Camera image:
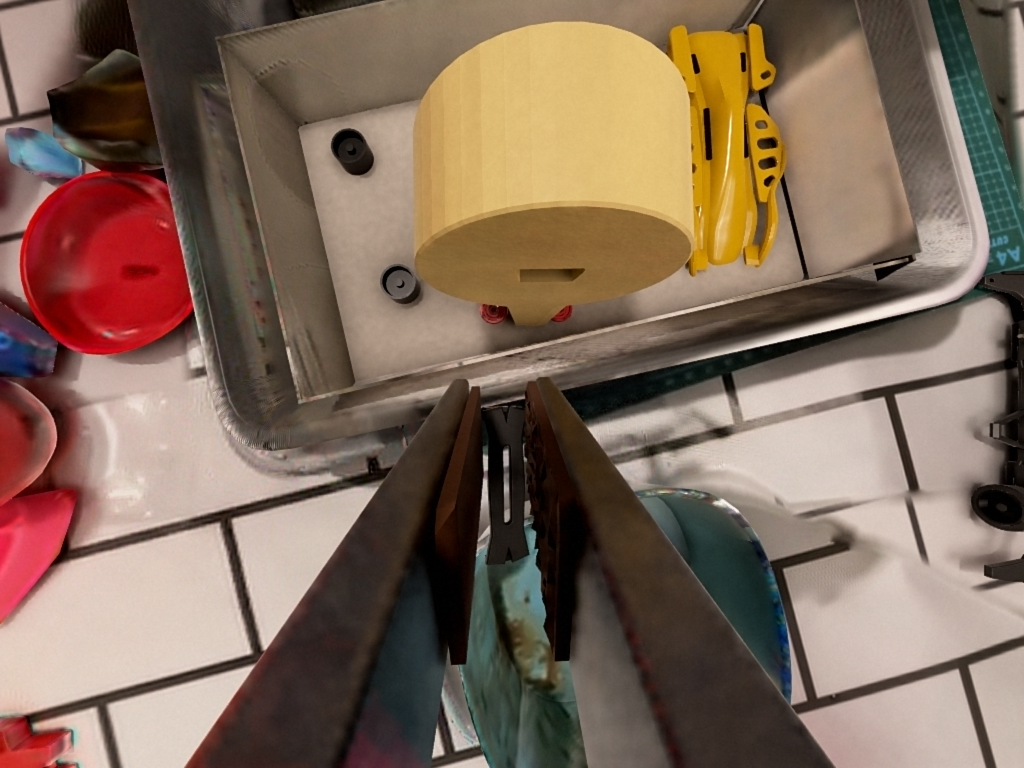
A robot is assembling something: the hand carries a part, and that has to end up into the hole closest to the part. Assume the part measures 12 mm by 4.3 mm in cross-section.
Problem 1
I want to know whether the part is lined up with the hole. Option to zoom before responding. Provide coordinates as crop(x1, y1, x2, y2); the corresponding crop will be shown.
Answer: crop(320, 100, 780, 560)
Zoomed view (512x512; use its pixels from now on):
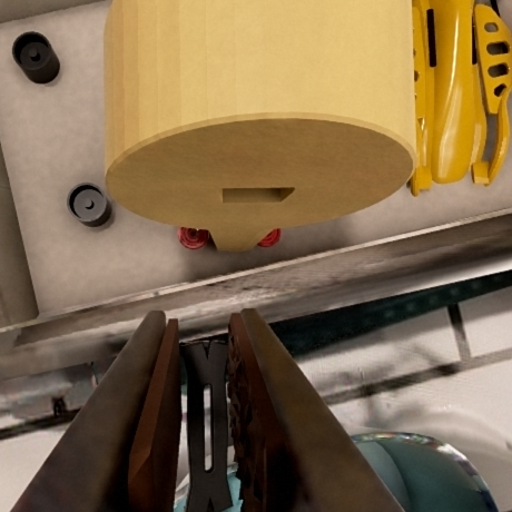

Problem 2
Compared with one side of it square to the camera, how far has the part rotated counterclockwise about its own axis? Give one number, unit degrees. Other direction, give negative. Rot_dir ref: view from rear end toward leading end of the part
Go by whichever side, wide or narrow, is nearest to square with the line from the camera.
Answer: -21

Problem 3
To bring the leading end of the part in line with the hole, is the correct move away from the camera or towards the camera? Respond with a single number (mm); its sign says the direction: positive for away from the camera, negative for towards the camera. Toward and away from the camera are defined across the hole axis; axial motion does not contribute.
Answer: 3

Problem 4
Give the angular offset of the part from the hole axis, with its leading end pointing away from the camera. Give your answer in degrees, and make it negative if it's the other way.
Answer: -1

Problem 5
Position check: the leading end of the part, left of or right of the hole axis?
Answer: Left

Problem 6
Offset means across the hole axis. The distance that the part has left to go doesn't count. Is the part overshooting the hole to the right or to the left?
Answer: left

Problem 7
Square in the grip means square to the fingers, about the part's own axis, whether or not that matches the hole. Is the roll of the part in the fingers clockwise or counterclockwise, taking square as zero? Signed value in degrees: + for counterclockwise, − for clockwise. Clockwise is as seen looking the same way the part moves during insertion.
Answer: -21

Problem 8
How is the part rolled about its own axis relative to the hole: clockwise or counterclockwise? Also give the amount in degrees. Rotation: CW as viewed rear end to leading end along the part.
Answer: 22° clockwise
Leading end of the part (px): x=203, y=340
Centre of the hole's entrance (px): x=254, y=195
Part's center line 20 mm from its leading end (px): x=205, y=426
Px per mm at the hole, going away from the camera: 1.4
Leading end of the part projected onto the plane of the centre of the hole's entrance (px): x=201, y=193
